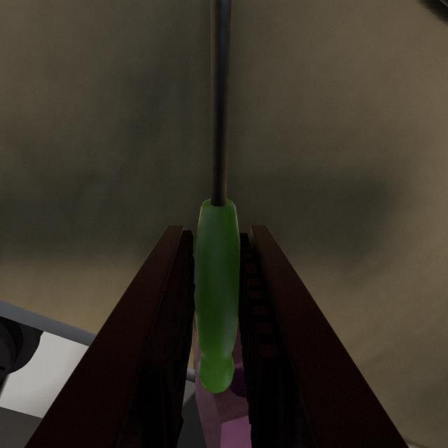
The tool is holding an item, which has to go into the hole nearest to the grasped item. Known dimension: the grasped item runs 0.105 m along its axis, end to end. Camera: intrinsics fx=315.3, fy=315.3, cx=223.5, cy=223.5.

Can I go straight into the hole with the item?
Not yet. Move the item 9 mm right and 8 mm to the far side. Then guide it straight in.
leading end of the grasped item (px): [216, 379]
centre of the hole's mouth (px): [245, 379]
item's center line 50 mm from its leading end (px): [218, 228]
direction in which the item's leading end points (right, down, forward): [-0.02, 0.88, 0.48]
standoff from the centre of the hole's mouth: 10 mm
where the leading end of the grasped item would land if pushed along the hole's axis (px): [215, 400]
